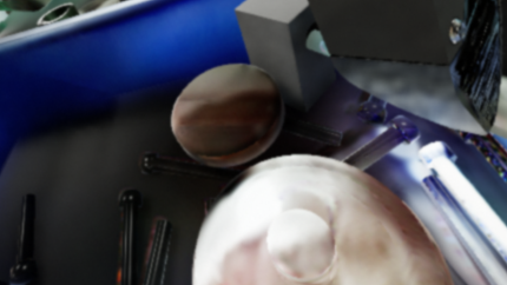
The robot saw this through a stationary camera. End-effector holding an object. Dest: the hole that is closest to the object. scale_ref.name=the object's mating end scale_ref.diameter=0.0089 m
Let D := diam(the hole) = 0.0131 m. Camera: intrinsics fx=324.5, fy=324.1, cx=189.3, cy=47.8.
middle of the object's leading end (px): (311, 39)
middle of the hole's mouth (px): (314, 34)
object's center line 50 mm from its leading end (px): (444, 85)
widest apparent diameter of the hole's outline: 29 px
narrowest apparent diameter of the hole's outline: 15 px
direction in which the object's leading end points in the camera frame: [-0.63, -0.33, 0.70]
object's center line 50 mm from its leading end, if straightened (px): (446, 77)
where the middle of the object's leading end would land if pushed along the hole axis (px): (306, 37)
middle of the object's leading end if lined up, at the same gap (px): (319, 36)
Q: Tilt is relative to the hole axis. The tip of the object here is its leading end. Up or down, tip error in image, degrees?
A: Up 3.3°
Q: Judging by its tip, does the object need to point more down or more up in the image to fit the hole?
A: down
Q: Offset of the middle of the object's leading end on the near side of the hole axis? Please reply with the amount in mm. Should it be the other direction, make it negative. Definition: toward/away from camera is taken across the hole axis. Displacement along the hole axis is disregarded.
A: +6
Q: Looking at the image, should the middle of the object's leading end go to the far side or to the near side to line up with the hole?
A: far side
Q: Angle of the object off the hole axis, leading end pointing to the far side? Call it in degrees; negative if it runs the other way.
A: -3.2
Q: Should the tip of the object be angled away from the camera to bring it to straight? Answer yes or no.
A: yes
